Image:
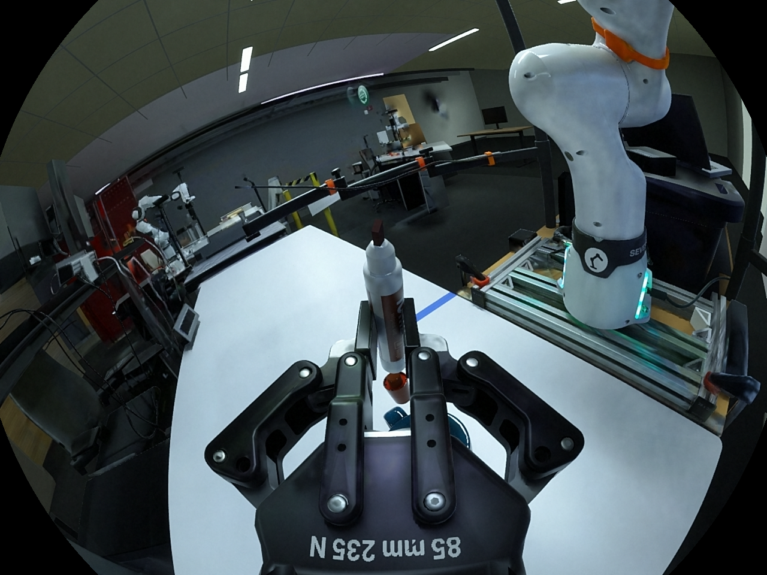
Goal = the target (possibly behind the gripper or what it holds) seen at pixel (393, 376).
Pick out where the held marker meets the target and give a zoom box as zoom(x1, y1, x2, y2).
zoom(340, 300, 440, 400)
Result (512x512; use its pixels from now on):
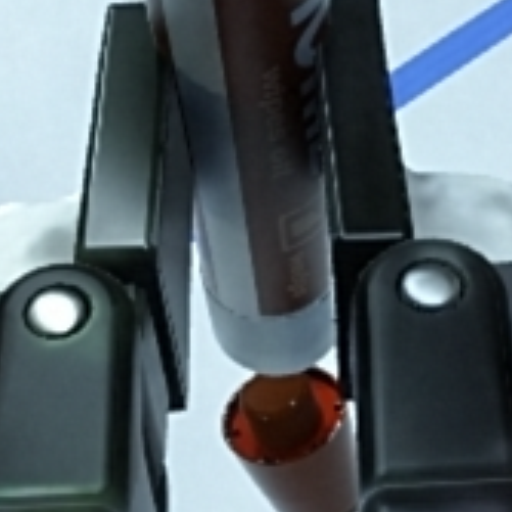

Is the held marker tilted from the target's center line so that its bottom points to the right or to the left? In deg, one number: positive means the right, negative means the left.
-7

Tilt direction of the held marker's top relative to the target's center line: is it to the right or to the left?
right

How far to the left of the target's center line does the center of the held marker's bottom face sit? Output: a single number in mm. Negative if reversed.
-5

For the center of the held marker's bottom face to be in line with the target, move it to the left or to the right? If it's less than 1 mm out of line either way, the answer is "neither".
left

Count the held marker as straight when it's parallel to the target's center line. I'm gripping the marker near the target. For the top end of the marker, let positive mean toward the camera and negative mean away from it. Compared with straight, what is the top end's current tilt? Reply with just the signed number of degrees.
19

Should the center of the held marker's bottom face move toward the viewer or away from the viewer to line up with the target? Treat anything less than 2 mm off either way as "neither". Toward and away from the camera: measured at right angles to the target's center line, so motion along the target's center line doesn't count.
neither

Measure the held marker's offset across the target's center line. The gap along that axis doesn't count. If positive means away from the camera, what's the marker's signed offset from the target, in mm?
-1 mm
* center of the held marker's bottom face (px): (277, 316)
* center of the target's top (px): (272, 389)
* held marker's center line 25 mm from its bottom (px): (266, 223)
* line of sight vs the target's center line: 43 deg
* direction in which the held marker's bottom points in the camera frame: [0.09, 0.67, 0.74]
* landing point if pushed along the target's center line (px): (305, 382)
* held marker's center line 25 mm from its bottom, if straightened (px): (223, 184)
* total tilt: 21 deg
